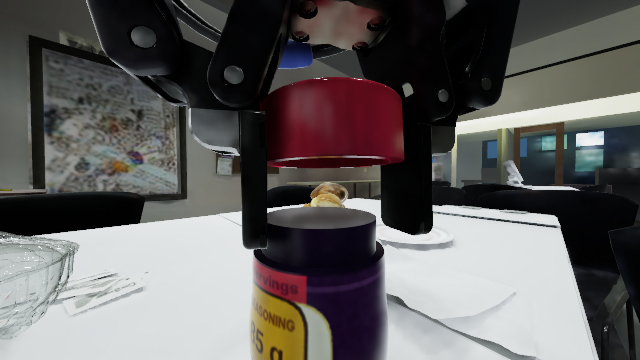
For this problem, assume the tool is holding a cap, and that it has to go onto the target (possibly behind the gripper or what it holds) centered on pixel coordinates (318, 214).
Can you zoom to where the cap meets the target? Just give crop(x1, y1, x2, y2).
crop(230, 0, 500, 270)
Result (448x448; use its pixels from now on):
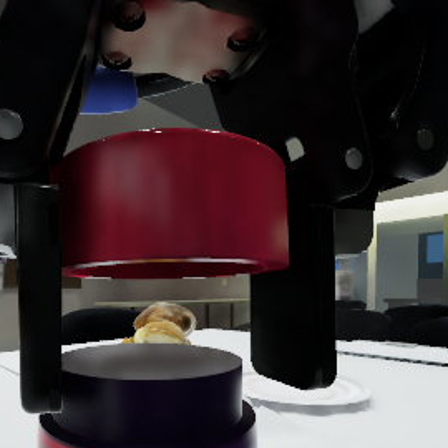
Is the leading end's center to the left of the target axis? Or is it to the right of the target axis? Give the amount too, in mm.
right, 5 mm
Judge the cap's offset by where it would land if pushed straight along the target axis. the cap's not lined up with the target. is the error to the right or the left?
to the right
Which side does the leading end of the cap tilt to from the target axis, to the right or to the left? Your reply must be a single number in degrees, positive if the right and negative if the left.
+1
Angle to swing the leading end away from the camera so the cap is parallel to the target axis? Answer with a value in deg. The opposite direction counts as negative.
+1
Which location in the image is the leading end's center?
(167, 272)
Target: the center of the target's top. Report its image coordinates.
(147, 356)
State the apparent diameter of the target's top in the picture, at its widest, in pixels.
189 px
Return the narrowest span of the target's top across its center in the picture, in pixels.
37 px
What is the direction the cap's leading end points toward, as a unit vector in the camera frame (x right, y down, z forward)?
[0.02, 1.00, -0.01]
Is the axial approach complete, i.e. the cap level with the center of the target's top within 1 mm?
no
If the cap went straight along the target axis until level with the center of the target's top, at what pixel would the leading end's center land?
(167, 357)
